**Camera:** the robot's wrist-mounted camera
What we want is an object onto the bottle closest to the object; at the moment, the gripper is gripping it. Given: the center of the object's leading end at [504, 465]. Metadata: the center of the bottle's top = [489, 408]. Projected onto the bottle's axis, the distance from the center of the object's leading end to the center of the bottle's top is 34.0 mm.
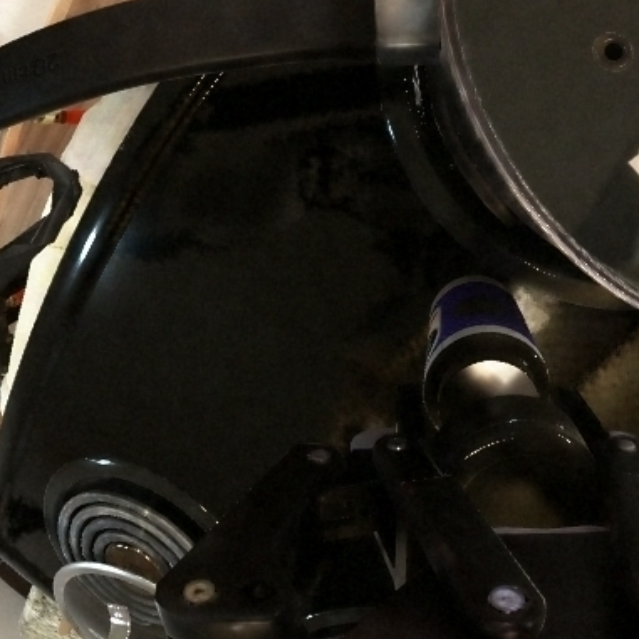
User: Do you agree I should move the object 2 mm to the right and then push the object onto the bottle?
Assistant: No. That move goes the wrong way. Swing the object's tail end 5° to the left and 3° toward the viewer, pivoting on its leading end. Shift the object 2 mm to the left. Then push it straight on.

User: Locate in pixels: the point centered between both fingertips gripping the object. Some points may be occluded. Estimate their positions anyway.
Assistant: [484, 411]

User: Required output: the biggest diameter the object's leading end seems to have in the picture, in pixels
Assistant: 161 px

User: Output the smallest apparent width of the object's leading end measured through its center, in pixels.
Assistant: 129 px

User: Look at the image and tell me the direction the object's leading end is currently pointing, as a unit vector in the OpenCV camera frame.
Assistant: [-0.04, -0.45, 0.89]

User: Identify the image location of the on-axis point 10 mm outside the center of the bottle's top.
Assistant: [492, 423]

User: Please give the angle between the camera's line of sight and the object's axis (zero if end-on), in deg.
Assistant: 37°

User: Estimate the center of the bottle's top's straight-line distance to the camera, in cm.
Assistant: 17.4 cm

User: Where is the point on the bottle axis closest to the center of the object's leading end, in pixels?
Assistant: [498, 465]

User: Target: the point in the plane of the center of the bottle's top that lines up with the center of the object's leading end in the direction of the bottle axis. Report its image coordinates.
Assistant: [494, 408]

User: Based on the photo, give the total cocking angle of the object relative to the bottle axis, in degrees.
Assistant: 6°
